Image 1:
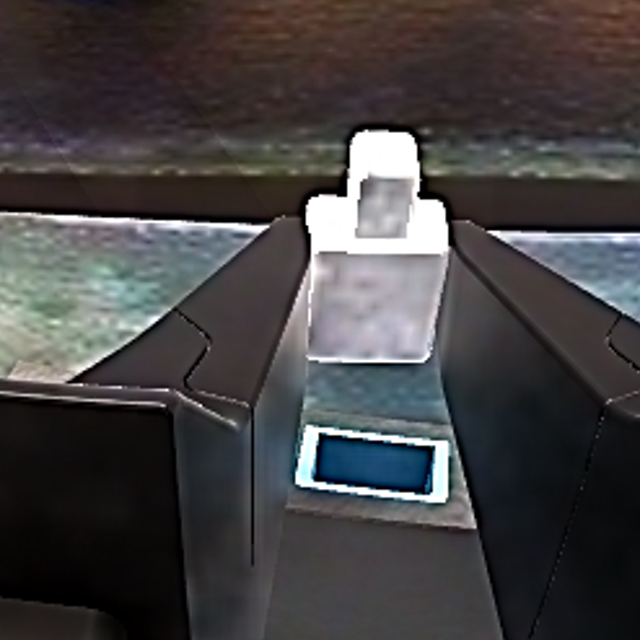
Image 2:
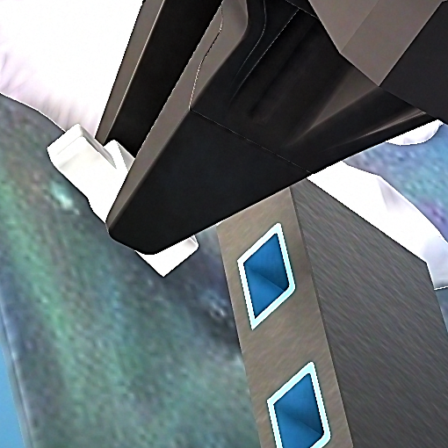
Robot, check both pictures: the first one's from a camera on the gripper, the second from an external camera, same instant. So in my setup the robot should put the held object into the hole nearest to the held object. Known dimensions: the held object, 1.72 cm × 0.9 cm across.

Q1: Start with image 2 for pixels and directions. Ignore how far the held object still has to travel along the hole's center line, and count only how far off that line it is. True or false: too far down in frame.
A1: True

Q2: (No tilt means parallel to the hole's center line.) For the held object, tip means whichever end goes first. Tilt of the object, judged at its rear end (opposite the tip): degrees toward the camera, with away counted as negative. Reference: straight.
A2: 4°

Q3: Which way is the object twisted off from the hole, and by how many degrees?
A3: Counterclockwise, 7°

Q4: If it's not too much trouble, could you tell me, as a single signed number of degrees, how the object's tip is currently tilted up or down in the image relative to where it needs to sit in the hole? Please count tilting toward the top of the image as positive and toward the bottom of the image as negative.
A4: -8°

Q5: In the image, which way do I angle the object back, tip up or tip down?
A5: Tip up

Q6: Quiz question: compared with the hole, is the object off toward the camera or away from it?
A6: Toward it
